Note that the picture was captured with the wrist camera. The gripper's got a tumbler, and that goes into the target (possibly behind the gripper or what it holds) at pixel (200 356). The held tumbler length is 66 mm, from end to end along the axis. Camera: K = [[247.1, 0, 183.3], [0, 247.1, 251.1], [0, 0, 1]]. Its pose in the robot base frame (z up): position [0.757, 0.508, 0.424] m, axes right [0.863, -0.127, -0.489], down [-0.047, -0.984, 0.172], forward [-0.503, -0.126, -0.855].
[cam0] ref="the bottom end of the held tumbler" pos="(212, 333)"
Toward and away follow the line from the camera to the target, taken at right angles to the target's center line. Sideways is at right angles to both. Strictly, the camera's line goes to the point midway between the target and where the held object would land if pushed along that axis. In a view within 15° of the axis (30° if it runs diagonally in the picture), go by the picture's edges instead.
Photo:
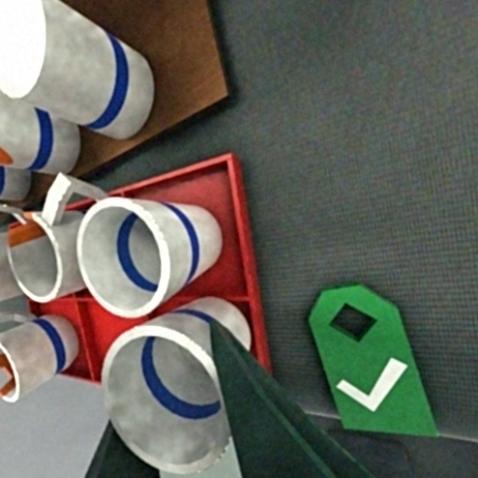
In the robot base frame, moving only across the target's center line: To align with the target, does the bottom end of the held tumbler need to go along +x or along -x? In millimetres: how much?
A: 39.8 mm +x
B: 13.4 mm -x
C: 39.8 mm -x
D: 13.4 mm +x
B

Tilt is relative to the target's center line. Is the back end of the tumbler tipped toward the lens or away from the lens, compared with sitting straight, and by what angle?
Toward the lens, 9.9°

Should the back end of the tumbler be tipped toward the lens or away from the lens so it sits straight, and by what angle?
Away from the lens, 9.9°

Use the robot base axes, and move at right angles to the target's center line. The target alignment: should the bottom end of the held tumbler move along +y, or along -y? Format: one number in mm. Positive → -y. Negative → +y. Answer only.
20.1

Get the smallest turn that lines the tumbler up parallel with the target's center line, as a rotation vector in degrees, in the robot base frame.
[7, -7, 0]

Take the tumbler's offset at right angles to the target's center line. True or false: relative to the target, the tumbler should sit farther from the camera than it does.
True

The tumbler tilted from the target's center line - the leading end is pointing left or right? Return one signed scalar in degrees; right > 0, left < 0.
-0.7

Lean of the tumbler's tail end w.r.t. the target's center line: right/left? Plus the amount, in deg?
0.7° right

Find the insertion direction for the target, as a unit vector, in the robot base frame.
[0.00, 0.00, -1.00]

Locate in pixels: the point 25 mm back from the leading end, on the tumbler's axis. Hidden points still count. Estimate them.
(198, 351)

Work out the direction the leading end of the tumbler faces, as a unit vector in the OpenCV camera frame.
[0.39, -0.04, 0.92]

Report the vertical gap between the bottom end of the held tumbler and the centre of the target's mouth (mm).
5.5

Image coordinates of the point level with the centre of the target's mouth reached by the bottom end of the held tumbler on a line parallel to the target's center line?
(216, 329)

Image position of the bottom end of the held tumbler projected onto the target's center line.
(196, 360)

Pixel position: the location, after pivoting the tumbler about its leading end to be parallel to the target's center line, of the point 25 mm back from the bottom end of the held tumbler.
(193, 356)
